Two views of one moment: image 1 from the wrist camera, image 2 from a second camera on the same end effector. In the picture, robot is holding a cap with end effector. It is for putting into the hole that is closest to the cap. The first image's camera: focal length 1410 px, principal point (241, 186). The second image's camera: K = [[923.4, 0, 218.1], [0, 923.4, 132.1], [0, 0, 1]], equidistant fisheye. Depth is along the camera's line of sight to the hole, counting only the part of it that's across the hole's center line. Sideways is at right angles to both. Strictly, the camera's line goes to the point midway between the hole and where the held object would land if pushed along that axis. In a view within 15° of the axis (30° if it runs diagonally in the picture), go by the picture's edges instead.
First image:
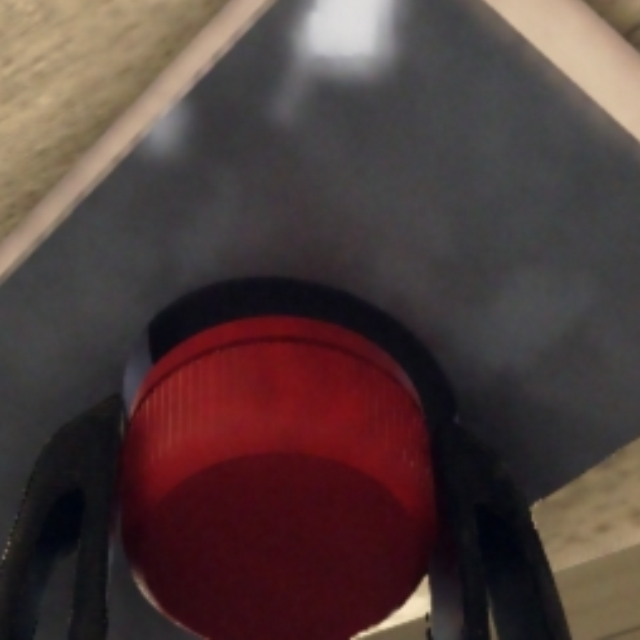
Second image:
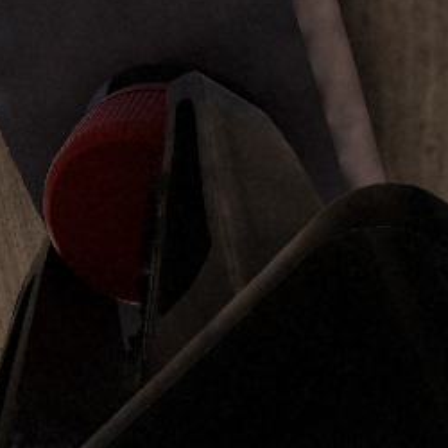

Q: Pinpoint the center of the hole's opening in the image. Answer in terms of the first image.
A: (287, 417)
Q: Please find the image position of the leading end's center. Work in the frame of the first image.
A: (276, 434)
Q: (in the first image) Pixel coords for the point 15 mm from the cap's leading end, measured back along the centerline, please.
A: (278, 541)
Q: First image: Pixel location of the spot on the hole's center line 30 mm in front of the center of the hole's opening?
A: (227, 634)
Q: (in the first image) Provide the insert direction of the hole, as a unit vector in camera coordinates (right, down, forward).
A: [0.21, -0.51, 0.84]
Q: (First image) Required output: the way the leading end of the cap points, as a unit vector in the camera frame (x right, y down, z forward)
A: [0.01, -0.52, 0.85]
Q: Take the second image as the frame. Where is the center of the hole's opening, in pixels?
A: (184, 162)
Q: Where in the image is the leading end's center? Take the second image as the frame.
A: (164, 174)
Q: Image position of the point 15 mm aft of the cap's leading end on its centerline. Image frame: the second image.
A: (140, 218)
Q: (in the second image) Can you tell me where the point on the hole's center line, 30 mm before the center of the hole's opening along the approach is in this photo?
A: (114, 281)
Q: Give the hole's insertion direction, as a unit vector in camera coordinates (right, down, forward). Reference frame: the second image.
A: [0.29, -0.51, 0.81]
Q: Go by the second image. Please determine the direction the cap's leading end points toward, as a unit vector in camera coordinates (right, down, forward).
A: [0.18, -0.38, 0.91]
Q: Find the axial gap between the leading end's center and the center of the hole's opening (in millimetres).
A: 5.0 mm
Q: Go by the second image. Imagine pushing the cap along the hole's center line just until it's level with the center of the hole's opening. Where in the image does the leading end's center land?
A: (174, 157)
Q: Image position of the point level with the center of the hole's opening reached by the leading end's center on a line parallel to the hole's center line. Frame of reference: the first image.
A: (285, 404)
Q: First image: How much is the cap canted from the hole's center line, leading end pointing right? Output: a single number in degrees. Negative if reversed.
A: -11
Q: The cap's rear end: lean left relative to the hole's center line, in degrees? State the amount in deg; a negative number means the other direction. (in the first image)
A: -11
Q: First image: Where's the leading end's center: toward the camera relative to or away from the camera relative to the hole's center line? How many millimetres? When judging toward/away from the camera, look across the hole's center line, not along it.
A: Toward, 1.7 mm
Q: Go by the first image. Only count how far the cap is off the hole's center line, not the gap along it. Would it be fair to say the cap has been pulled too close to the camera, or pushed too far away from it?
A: pulled
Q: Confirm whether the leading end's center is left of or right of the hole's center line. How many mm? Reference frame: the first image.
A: Left, 0.7 mm
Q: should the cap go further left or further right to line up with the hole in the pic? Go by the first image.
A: further right
